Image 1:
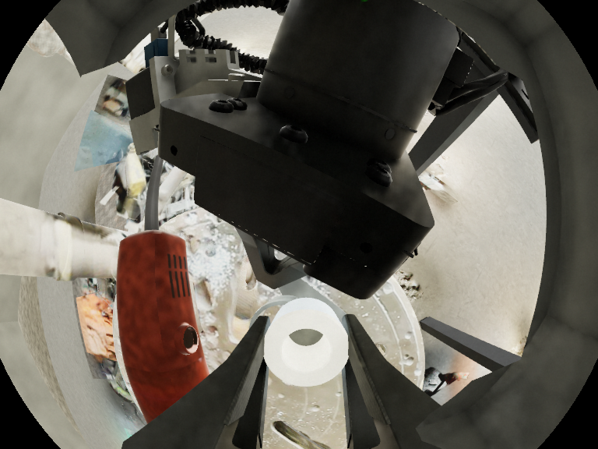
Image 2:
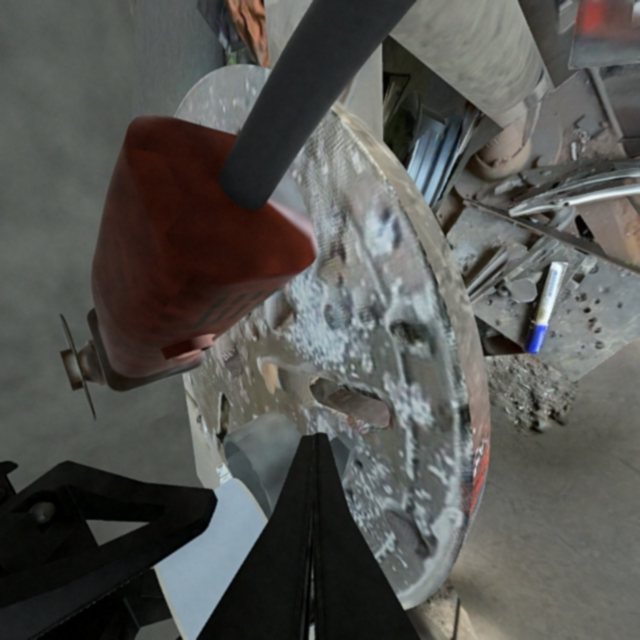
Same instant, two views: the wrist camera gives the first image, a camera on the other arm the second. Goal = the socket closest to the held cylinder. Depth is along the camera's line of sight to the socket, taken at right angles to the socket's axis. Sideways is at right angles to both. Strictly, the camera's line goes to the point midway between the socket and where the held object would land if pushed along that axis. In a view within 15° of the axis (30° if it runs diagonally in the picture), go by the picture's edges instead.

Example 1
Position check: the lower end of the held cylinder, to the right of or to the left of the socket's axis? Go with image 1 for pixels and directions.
Right

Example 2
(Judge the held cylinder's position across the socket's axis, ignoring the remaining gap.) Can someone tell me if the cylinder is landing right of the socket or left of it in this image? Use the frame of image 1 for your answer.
It's landing right of it.

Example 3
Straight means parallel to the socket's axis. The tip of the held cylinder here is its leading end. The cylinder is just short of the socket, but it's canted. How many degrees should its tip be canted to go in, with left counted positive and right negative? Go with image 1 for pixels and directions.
-3°

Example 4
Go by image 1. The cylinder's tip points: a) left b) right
a

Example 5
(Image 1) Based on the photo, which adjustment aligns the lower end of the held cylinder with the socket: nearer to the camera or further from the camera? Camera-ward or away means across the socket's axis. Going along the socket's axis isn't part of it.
Further

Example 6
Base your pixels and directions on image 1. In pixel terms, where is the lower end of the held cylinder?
(305, 328)

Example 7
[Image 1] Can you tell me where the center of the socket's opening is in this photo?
(283, 335)

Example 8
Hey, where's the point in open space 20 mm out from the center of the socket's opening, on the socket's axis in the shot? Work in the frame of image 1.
(277, 348)

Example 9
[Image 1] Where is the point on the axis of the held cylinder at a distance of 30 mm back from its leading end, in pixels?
(306, 349)

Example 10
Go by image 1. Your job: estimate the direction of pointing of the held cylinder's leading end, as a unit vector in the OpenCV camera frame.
[0.02, 0.17, 0.99]

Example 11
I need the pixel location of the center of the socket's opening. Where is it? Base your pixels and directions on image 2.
(245, 480)

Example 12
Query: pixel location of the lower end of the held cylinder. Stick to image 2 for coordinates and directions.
(255, 515)

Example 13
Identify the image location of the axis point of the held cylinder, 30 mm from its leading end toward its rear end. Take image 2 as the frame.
(176, 588)

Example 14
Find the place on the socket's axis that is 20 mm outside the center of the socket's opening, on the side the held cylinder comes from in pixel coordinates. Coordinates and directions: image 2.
(195, 517)

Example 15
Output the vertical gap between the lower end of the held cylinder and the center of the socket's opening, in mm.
1.6 mm

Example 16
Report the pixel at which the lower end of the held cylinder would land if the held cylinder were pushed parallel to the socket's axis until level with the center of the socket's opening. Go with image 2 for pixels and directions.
(259, 512)

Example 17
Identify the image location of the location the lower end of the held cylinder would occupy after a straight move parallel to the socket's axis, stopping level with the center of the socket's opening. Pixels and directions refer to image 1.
(306, 327)
